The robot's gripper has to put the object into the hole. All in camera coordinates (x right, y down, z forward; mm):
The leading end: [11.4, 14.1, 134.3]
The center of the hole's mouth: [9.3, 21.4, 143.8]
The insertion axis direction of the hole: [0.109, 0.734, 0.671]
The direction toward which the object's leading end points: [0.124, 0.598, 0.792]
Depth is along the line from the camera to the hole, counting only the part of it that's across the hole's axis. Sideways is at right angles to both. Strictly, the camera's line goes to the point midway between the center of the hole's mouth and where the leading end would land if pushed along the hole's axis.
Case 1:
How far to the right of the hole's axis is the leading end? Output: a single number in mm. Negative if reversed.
3.3
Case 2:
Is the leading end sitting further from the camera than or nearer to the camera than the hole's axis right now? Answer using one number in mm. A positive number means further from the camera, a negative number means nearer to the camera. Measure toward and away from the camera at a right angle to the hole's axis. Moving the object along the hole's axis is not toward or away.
-2.2
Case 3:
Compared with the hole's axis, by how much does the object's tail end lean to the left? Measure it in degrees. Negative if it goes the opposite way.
1.1
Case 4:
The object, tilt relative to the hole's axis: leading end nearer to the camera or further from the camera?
further
